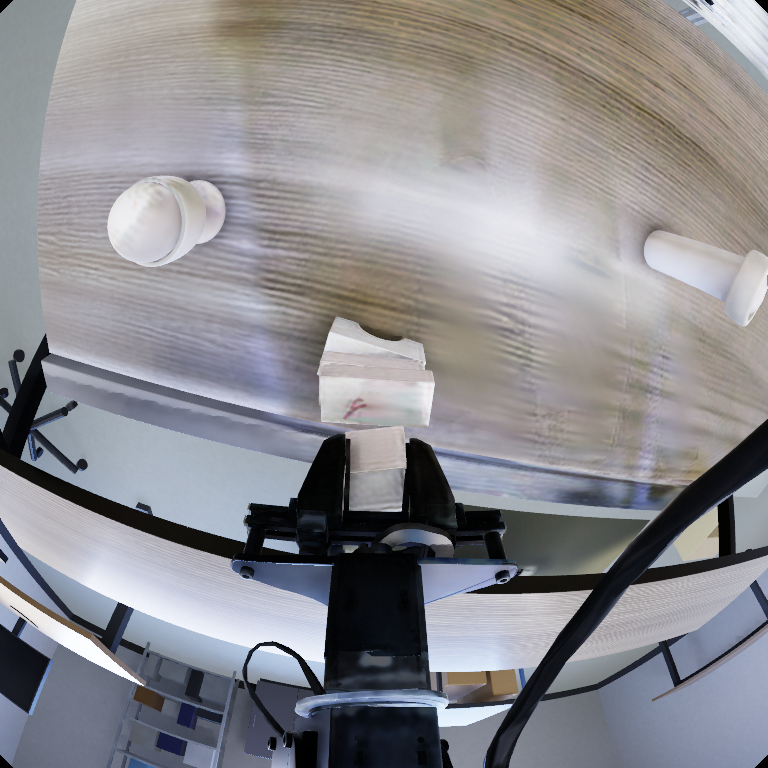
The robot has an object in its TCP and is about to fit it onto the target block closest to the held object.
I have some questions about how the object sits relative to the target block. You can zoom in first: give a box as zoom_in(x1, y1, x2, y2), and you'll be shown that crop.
zoom_in(270, 300, 480, 510)
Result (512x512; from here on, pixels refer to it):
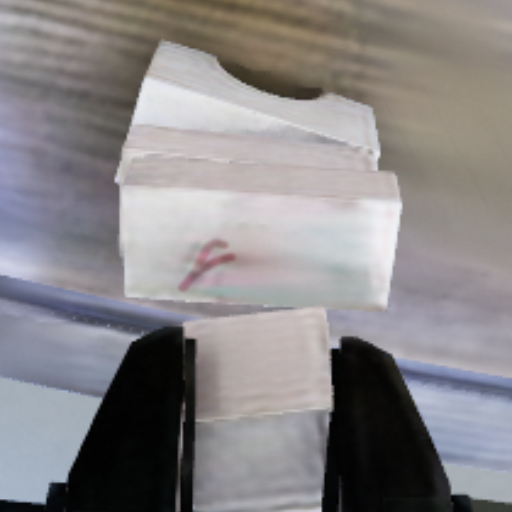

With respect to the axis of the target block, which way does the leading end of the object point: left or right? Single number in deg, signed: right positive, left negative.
-2

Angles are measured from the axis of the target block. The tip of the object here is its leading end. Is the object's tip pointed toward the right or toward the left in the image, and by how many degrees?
Toward the left, 2°

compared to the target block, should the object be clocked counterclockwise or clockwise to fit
clockwise

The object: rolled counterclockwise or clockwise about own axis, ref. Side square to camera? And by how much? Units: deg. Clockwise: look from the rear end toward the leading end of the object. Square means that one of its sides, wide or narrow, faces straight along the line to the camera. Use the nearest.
counterclockwise, 9 degrees

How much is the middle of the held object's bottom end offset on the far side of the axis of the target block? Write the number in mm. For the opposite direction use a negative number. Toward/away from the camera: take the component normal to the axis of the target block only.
+13.0

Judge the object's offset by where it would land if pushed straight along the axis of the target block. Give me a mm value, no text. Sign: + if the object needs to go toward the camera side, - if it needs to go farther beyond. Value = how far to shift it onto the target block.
13.0

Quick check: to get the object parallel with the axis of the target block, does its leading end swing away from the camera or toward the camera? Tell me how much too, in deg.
away, 1 degree

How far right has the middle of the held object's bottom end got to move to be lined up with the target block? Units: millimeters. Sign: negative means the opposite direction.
-2.4

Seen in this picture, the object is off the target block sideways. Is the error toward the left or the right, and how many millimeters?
Toward the right, 2.4 mm

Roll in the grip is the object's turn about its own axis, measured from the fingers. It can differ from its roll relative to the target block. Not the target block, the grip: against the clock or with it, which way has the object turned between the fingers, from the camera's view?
against
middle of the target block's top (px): [258, 253]
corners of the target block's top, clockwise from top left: [119, 185], [403, 202], [386, 314], [124, 298]
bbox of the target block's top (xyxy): [119, 185, 403, 314]
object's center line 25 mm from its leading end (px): [262, 454]
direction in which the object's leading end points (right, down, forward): [-0.01, -0.51, 0.86]
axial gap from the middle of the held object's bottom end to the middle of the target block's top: 22.6 mm
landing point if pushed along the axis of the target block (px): [265, 302]
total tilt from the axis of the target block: 2 degrees
